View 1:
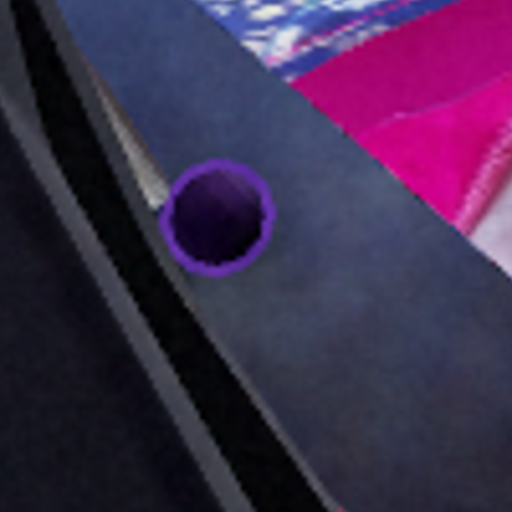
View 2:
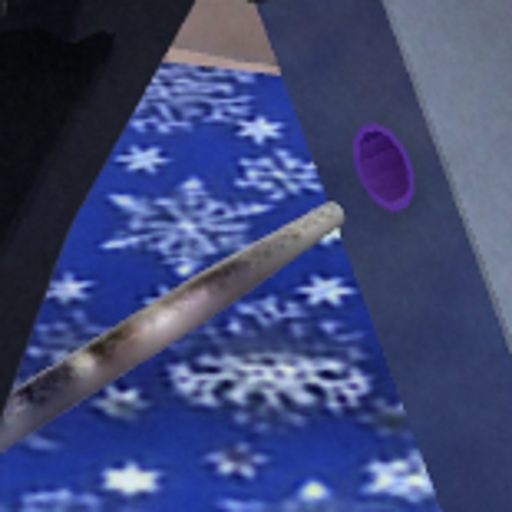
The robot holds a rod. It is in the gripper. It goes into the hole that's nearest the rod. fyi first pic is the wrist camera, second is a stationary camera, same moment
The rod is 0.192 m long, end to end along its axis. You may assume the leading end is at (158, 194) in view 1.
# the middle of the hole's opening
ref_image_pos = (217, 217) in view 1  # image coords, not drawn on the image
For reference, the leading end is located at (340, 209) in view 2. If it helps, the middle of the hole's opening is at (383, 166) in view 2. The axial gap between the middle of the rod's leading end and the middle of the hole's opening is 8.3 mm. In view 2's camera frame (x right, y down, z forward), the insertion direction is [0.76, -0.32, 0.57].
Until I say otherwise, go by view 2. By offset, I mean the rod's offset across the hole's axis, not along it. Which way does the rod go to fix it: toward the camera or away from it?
Away from the camera, 2 mm.
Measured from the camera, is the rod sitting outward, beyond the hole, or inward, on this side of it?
Inward
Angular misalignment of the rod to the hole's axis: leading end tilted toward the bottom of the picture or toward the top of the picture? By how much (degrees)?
Up, 8°
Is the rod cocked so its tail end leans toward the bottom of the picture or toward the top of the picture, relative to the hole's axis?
Down
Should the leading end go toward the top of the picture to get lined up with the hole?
Yes
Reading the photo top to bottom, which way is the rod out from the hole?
Toward the bottom
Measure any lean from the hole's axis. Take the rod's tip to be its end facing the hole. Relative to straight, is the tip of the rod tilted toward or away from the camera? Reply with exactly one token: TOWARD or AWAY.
TOWARD
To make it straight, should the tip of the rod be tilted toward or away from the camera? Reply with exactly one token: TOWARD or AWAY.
AWAY
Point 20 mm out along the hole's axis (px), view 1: (153, 159)
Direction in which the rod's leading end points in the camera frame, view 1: [0.31, 0.49, 0.81]
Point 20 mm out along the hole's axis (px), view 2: (237, 230)
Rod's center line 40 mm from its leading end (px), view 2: (43, 399)
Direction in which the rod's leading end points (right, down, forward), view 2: [0.74, -0.46, 0.49]
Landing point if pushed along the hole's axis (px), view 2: (400, 183)
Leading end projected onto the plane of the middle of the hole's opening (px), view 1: (184, 217)
